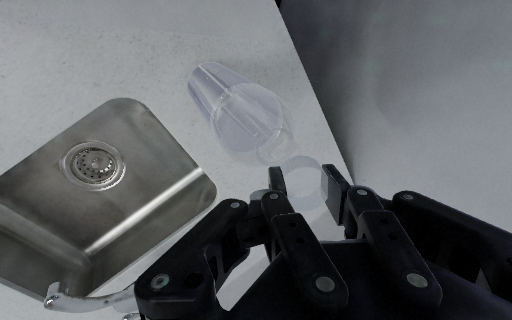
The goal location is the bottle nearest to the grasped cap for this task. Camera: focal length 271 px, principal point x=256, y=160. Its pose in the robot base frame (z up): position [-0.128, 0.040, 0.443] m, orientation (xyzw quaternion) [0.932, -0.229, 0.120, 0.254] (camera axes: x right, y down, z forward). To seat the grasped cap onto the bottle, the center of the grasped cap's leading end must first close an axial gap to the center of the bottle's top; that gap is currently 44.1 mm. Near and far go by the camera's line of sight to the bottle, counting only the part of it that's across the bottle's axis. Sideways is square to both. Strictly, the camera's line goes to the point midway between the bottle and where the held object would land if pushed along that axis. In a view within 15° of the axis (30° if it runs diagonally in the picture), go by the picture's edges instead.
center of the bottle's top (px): x=276, y=148
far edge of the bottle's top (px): x=288, y=160
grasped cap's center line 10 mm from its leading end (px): x=302, y=184
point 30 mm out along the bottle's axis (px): x=293, y=165
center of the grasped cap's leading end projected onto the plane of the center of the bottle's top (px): x=272, y=150
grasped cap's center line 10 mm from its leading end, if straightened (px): x=307, y=184
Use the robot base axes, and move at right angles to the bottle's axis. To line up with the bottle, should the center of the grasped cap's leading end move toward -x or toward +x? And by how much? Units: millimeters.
3.1 mm +x
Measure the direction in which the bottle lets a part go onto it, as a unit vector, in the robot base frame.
[0.00, 0.00, -1.00]
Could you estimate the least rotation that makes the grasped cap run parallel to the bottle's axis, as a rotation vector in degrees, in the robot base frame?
[11, 15, 0]
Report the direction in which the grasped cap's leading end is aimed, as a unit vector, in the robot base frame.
[0.26, -0.19, -0.95]
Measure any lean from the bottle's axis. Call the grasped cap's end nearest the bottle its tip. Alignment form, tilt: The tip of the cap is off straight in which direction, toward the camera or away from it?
The tip is off straight by 16° away from the camera.
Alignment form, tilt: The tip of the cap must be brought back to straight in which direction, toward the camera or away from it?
The tip must be brought back 16° toward the camera.
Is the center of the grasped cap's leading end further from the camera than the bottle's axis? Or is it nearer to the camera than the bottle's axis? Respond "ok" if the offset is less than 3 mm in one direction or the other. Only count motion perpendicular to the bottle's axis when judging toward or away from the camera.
ok
